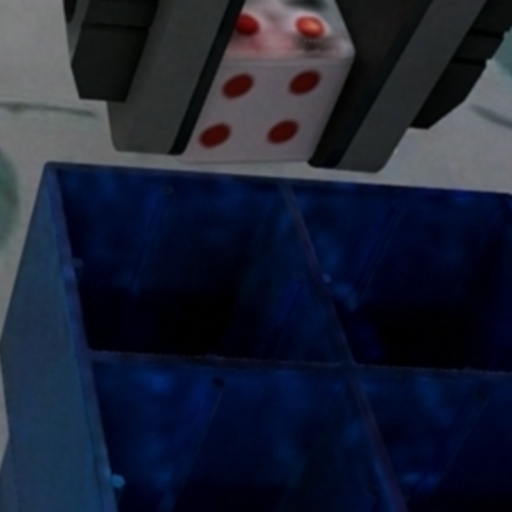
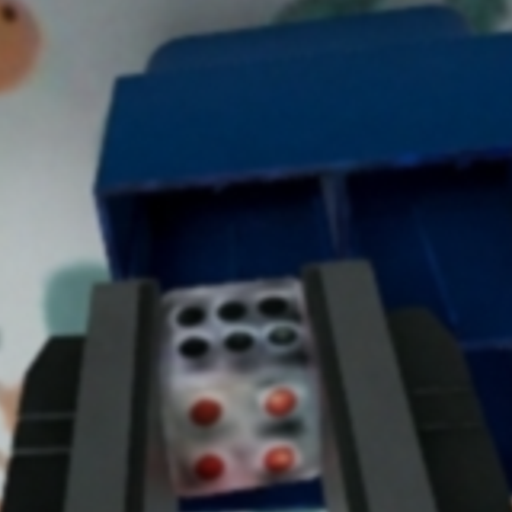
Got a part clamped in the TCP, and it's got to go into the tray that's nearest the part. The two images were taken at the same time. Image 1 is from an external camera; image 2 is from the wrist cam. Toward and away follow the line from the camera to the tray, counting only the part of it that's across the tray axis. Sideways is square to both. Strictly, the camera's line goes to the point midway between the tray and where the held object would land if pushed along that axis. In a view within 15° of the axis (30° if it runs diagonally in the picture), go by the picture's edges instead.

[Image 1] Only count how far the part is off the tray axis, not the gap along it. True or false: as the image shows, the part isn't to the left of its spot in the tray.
False
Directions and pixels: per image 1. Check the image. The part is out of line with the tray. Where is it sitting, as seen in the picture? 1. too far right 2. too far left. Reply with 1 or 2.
2
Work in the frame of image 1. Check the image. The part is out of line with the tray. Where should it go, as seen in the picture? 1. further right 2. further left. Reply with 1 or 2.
1
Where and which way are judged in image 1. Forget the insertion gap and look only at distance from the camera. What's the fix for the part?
Move it toward the camera.
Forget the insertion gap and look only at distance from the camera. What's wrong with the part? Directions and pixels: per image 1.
Too far from the camera.
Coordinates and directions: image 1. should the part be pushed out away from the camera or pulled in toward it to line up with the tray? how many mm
pulled in toward the camera, 4.3 mm
